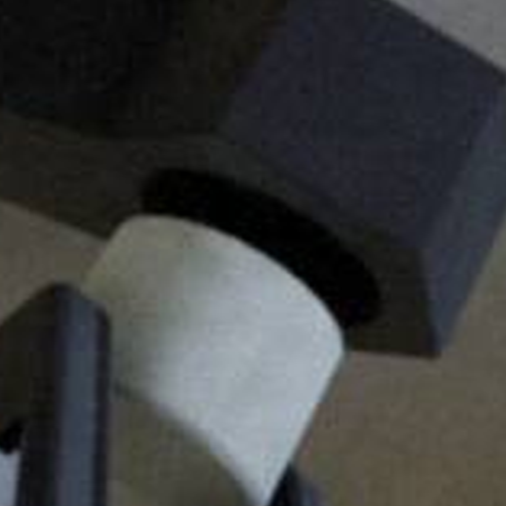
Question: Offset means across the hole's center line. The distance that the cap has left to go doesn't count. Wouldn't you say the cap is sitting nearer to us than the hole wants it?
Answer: Yes
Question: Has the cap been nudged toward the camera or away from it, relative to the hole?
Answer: Toward it
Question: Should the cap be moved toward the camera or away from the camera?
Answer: away from the camera
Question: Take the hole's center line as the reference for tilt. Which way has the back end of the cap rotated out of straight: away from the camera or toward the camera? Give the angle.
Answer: Toward the camera, 4°
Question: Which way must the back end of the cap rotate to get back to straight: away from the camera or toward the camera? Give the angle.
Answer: Away from the camera, 4°
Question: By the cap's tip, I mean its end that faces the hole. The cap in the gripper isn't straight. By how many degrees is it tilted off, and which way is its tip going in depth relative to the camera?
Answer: 4°, tip away from the camera
